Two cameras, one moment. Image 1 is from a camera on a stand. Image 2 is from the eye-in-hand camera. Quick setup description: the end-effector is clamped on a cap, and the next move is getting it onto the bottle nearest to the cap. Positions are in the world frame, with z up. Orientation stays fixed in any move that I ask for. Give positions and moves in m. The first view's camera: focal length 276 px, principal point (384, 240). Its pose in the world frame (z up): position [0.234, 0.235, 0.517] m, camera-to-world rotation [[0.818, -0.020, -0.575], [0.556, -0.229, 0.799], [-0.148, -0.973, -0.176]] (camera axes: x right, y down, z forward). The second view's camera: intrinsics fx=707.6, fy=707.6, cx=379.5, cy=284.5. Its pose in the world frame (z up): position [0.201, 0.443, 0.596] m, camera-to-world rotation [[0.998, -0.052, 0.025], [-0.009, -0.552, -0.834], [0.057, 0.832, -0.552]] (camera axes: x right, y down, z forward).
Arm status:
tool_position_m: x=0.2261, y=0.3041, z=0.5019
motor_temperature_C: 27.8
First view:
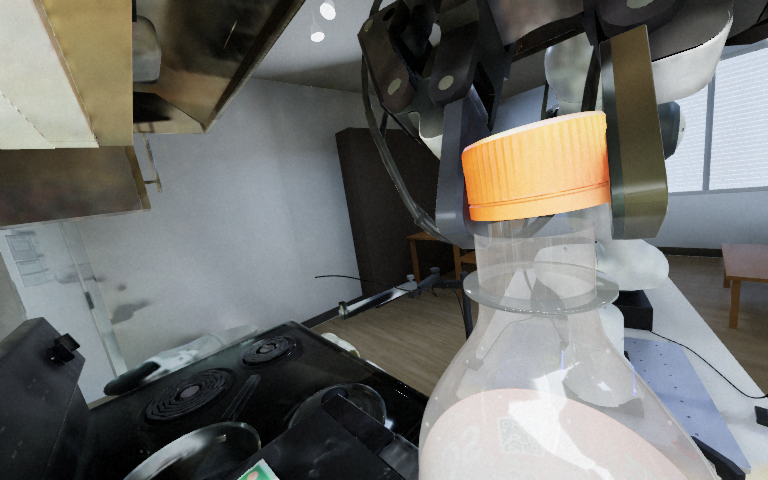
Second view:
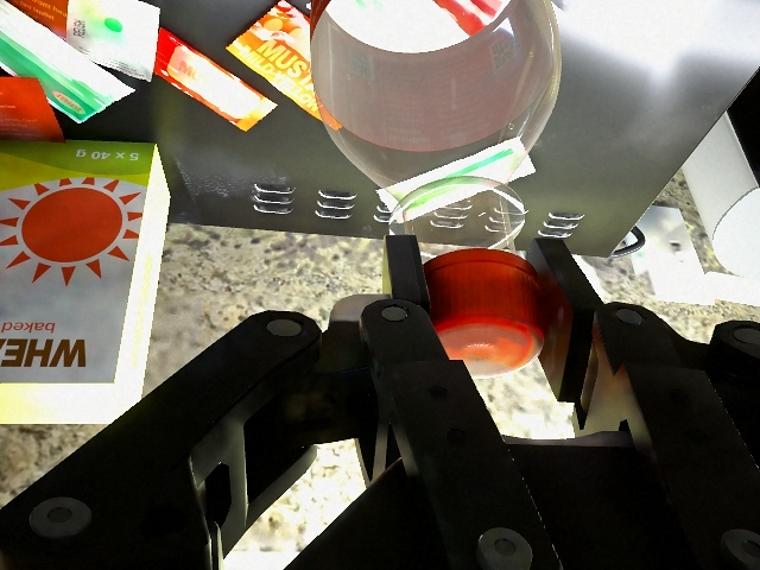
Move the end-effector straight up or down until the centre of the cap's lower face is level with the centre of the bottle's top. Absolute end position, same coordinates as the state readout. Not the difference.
x=0.2261, y=0.3041, z=0.4844

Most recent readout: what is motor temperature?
27.8 C
